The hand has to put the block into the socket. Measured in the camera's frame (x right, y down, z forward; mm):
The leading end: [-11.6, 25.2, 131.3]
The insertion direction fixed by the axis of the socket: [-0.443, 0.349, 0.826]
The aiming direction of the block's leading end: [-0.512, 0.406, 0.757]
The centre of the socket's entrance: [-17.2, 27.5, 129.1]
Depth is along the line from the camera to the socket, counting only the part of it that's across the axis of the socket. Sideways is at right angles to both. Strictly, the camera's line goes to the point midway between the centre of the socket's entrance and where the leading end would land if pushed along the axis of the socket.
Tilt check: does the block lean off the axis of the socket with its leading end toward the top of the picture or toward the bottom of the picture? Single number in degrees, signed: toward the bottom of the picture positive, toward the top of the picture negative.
+1.6

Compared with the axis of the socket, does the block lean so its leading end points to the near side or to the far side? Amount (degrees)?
Near side, 6.3°

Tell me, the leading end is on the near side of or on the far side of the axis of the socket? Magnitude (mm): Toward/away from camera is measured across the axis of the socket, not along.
Far side, 6.3 mm
